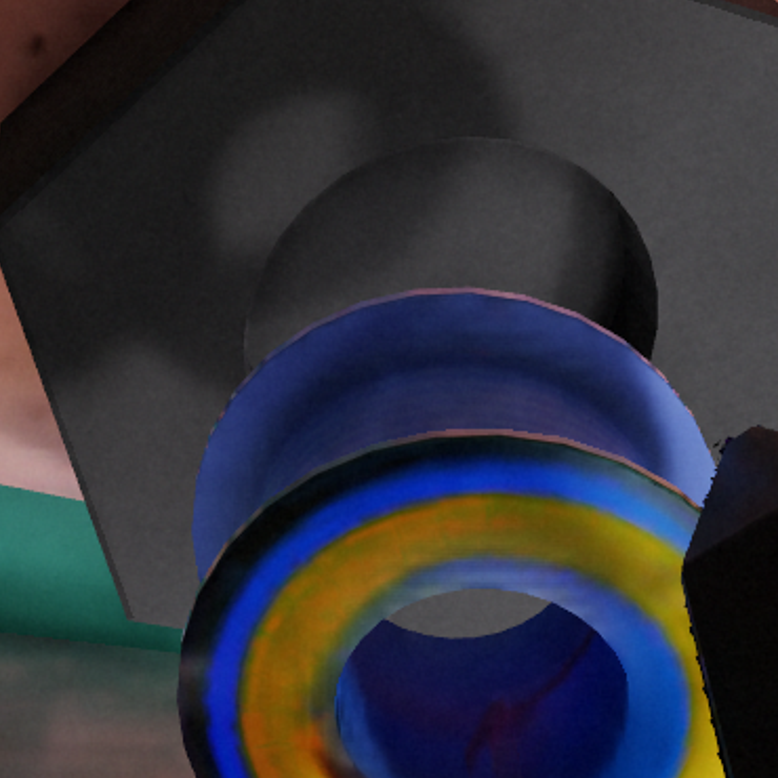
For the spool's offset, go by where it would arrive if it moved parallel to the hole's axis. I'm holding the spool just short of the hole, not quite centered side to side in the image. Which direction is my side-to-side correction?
Rightward.

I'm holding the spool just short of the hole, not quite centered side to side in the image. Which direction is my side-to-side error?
Leftward.

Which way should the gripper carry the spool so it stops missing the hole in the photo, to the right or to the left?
It should carry it to the right.

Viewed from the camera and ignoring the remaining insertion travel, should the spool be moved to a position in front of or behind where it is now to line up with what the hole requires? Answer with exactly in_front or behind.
behind

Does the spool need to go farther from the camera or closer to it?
Farther from the camera, by 5.8 mm.

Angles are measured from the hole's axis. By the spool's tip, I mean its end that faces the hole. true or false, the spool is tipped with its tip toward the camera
false

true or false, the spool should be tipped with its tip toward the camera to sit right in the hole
true

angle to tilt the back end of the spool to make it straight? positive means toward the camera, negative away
-5°

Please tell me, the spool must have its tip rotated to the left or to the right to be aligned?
To the left.

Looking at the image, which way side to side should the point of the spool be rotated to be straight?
Left

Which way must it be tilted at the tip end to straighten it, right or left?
left
